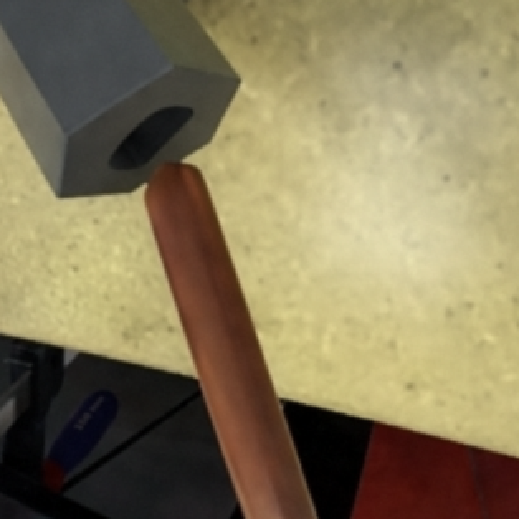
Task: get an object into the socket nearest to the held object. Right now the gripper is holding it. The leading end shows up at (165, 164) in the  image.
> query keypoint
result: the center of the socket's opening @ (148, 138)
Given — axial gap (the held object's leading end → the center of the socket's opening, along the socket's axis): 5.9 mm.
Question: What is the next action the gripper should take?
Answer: Tilt the object's back end 12° right and 5° farther from the camera, pivoting on its leading end. Then push it straight in.

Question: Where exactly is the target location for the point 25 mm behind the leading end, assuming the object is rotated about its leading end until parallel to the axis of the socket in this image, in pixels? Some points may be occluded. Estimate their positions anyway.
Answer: (240, 286)

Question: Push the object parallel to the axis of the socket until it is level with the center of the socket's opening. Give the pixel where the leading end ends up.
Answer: (148, 139)
